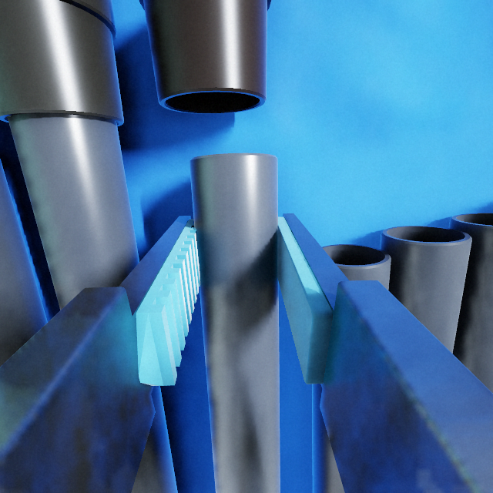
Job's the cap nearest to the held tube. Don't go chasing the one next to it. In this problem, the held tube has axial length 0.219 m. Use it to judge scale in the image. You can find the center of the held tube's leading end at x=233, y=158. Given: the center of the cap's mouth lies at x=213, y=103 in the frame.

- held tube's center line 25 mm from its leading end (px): x=237, y=243
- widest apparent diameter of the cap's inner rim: 94 px
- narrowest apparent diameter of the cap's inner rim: 22 px
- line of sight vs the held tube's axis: 84°
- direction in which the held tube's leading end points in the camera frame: [-0.03, -0.97, -0.22]
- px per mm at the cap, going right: 3.6
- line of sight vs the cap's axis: 78°
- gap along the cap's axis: 0.0147 m
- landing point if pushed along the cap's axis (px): x=230, y=101
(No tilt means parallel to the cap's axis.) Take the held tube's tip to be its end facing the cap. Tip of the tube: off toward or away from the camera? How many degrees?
Away, 4°
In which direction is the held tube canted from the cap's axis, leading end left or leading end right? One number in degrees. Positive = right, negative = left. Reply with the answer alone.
1
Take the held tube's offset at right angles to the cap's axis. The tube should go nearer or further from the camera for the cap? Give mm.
Further, 2.1 mm.
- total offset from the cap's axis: 0.0052 m
